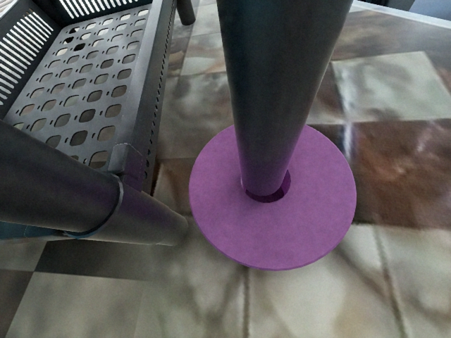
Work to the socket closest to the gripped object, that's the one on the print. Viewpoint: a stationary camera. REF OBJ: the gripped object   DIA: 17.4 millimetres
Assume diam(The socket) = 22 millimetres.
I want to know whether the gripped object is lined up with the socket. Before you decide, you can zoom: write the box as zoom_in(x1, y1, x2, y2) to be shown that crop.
zoom_in(170, 70, 370, 270)
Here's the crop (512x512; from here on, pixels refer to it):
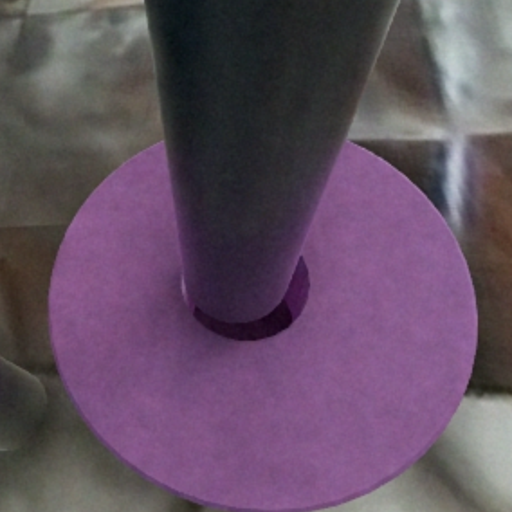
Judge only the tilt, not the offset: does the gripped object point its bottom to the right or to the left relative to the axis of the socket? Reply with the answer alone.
Left
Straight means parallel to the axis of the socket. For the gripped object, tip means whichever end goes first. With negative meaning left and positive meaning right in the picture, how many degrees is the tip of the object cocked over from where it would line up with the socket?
-2°
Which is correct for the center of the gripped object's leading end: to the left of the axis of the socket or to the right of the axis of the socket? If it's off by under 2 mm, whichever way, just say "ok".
ok
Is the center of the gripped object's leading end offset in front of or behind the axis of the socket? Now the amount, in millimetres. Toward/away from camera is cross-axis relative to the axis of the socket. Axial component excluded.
0 mm
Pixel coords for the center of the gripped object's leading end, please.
(234, 273)
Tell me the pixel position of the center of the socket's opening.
(243, 279)
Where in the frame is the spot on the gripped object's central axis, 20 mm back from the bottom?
(241, 213)
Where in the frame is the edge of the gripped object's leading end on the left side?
(183, 270)
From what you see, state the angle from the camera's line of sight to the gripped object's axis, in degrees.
24
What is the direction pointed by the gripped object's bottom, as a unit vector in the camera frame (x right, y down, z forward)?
[0.13, 0.44, 0.89]
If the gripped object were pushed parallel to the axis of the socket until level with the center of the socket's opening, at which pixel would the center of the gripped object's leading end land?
(234, 280)
